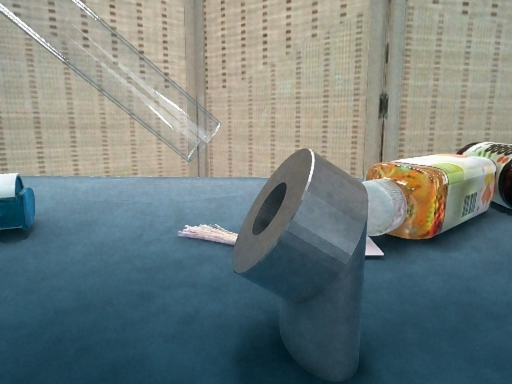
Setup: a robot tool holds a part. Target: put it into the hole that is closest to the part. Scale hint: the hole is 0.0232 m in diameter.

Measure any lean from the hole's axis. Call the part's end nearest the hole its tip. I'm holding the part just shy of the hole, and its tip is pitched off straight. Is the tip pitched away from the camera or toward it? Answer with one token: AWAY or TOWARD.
AWAY

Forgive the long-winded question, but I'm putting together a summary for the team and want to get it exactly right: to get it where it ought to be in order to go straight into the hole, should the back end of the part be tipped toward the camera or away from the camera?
Away

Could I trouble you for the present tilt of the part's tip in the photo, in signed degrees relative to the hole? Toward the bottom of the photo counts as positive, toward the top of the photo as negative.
+8.3°

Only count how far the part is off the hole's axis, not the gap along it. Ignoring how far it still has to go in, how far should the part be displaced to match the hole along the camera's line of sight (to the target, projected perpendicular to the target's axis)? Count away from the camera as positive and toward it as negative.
-10.2 mm

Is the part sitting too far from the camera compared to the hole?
Yes

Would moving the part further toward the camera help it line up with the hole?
Yes

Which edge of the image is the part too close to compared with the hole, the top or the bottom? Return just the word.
top

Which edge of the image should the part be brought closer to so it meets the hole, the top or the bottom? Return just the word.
bottom

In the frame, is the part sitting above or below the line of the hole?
Above
